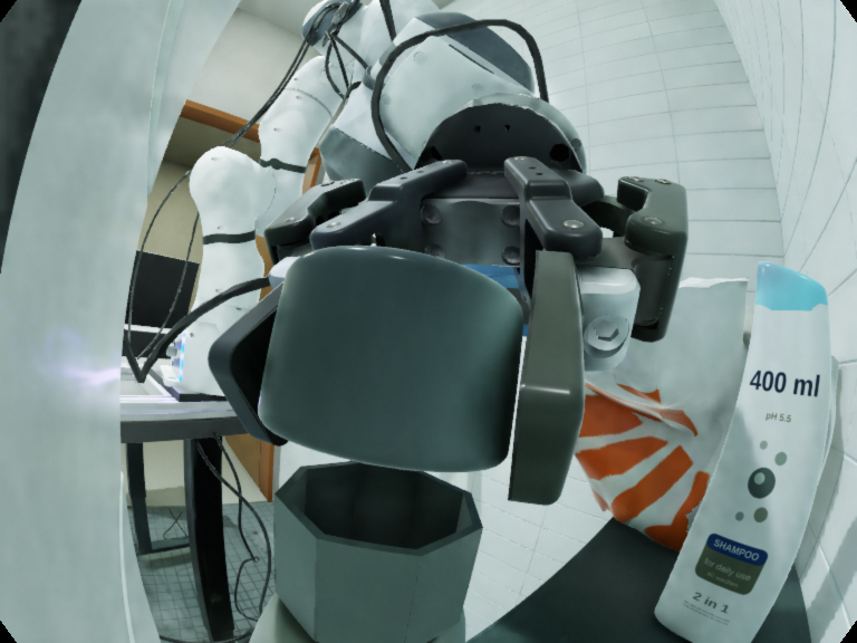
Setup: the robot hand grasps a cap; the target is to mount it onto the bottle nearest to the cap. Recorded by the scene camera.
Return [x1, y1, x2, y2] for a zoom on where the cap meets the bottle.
[160, 200, 580, 620]
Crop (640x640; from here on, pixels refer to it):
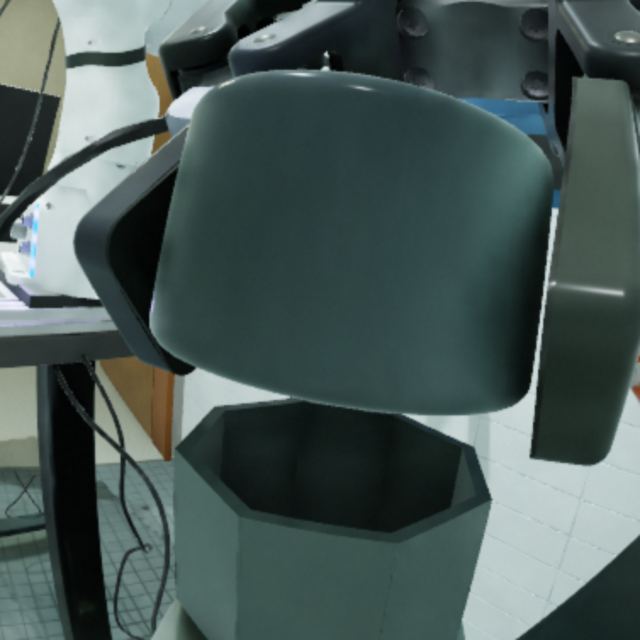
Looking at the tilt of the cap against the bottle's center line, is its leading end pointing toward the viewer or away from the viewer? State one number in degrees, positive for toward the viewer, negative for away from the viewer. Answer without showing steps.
10
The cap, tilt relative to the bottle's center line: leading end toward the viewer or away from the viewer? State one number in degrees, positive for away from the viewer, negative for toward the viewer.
-10
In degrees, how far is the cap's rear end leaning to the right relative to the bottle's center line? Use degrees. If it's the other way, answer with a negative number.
1
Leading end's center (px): [338, 377]
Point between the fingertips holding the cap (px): [304, 381]
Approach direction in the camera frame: [-0.15, 0.99, -0.05]
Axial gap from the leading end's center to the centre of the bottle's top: 8 mm
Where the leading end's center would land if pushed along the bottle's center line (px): [329, 451]
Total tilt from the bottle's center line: 10°
